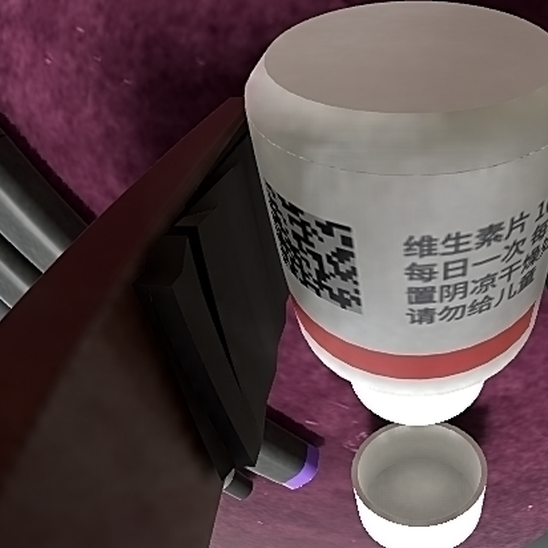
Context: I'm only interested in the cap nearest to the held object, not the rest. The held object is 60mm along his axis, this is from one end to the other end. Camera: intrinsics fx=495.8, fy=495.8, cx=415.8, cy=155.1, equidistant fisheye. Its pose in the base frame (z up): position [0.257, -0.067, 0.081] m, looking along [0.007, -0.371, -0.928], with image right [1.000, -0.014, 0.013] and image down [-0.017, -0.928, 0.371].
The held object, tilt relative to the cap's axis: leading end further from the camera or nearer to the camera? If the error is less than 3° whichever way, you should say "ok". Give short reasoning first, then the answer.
If it were straight, the held object would be seen about 44° from end-on
It's seen about 32° from end-on
Its rear end leans 44 - 32 = 12° nearer to the camera, so its leading end points further from the camera
So: further
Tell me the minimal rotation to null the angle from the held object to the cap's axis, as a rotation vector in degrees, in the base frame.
[-12, 0, 0]
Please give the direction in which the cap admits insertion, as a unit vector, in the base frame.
[0.00, -1.00, 0.00]
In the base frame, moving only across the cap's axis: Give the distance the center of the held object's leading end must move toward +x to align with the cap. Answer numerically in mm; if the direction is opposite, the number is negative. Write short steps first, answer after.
Move to the right ≈ -0.1 mm, along [1.00, 0.00, 0.00]
Move further from the camera ≈ -1.7 mm, along [0.00, 0.00, -1.00]
x: -0.1 × 1.0 + -1.7 × 0.0 = -0.1 mm
So: -0.1
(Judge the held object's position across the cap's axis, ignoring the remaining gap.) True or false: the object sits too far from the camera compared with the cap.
True
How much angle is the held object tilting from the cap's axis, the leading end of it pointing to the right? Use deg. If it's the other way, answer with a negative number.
0
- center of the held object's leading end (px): (417, 364)
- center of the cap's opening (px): (419, 469)
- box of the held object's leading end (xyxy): [349, 312, 485, 425]
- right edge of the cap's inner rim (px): (481, 466)
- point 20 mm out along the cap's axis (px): (418, 417)
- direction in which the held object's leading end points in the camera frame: [0.01, 0.83, 0.56]
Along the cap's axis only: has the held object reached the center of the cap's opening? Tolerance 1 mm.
no
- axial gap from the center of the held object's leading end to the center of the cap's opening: 33.9 mm
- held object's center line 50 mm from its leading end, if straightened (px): (412, 90)
